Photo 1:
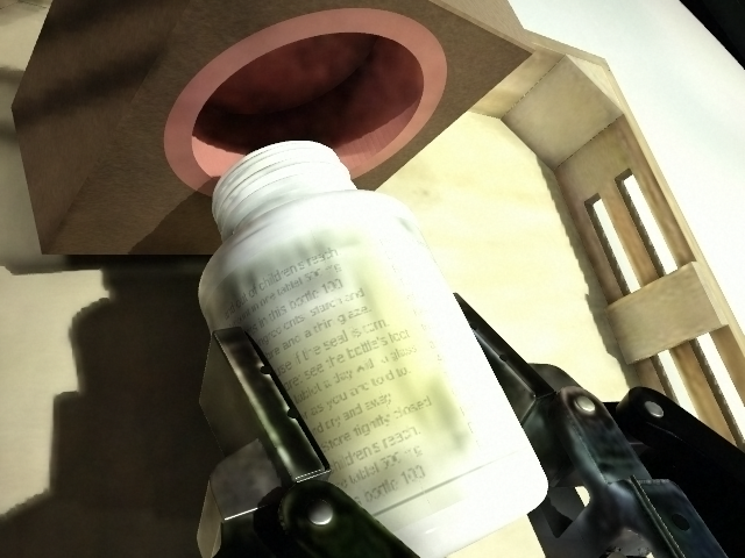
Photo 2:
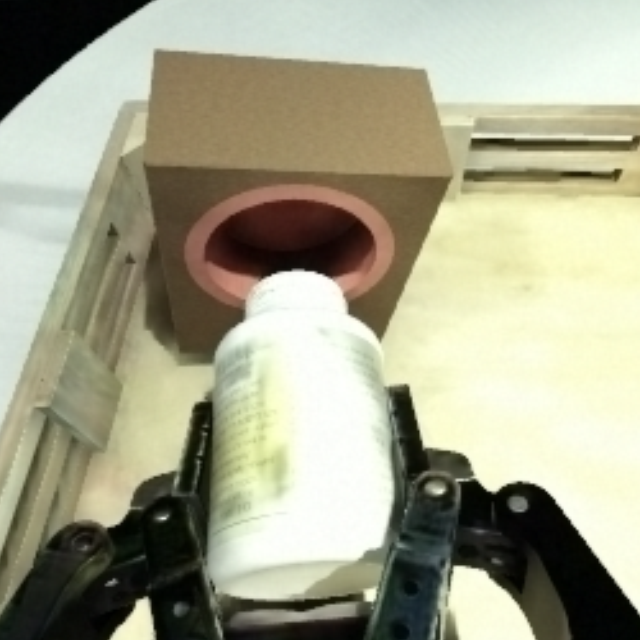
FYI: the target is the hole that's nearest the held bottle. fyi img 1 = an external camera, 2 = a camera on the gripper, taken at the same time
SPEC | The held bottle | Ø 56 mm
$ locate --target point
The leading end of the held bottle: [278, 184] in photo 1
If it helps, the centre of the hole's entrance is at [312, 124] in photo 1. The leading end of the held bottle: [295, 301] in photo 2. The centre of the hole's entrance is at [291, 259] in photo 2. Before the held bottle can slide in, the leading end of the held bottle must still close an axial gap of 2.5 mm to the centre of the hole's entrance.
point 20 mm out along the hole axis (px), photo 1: [341, 195]
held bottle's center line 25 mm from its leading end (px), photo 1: [311, 264]
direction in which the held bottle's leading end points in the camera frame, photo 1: [-0.39, -0.85, 0.36]
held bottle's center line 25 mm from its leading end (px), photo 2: [299, 360]
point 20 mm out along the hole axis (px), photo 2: [294, 310]
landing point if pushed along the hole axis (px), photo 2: [295, 295]
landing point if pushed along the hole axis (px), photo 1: [275, 176]

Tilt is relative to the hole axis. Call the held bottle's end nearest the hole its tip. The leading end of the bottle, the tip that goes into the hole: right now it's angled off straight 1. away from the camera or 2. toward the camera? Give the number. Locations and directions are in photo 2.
1

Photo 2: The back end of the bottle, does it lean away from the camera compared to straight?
No

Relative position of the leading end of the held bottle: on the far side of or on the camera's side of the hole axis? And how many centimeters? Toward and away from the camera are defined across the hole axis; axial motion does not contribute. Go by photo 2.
2.16 cm to the far side

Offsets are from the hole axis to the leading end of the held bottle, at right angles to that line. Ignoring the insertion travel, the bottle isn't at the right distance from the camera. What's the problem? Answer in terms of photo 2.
It's too far from the camera.

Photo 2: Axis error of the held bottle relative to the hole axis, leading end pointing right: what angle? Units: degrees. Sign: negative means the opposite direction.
1

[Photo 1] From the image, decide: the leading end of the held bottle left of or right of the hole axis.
left

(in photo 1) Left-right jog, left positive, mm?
-13.3 mm

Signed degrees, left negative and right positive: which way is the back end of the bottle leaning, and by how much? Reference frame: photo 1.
+3°

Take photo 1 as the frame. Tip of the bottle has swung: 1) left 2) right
1
